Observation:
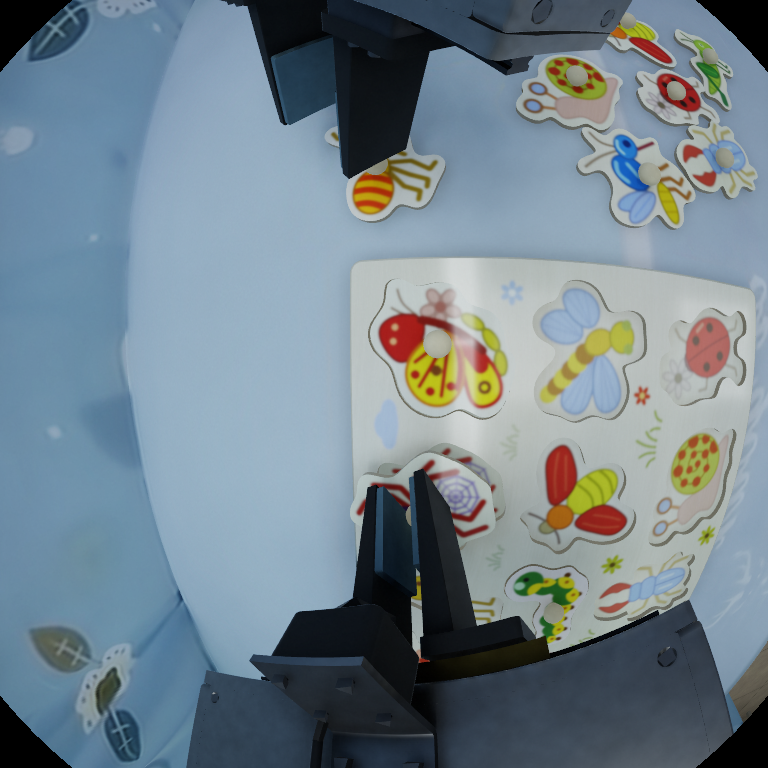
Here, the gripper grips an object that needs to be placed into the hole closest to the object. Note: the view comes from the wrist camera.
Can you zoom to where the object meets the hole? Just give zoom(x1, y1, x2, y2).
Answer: zoom(300, 350, 590, 640)
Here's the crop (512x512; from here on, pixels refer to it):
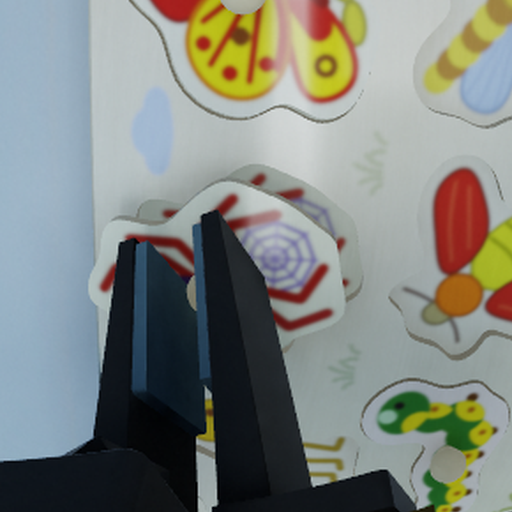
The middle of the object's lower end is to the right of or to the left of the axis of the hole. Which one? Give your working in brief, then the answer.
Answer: Leading end at [215, 289], hole at [239, 269]
Gap along the axis ≈ 12.6 mm
Pushed straight in, it lands at [222, 267]
Its miss has a component of 17.0 px left
Scale that way ≈ 3.51 px/mm
Offset = 17.0 / 3.51 = 4.8 mm
Answer: Left
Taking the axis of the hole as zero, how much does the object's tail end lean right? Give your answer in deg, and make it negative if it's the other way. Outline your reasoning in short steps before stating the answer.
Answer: Leading end at [215, 289]
10 mm back along its center line: [209, 307]
If it were straight, that would be at [208, 308]
The difference has a component of 0.7 px right
At about 3.98 px/mm, that's 0.7 / 3.98 = 0.2 mm
Its tail end leans asin(0.2 / 10) = 1° that way, so its leading end points left
Answer: 1
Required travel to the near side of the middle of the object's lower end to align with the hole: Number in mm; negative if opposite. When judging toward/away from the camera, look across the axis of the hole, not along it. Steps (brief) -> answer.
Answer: Leading end at [215, 289], hole at [239, 269]
Gap along the axis ≈ 12.6 mm
Pushed straight in, it lands at [222, 267]
Its miss has a component of 3.3 px to the far side
Scale that way ≈ 3.08 px/mm
Offset = 3.3 / 3.08 = 1.1 mm
Answer: 1.1
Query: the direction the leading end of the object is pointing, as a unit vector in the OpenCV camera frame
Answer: [0.24, -0.12, 0.96]
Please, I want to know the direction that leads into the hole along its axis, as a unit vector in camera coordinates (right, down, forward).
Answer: [0.26, -0.13, 0.96]
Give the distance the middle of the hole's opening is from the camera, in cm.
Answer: 17.4 cm
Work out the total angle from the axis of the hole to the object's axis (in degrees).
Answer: 2
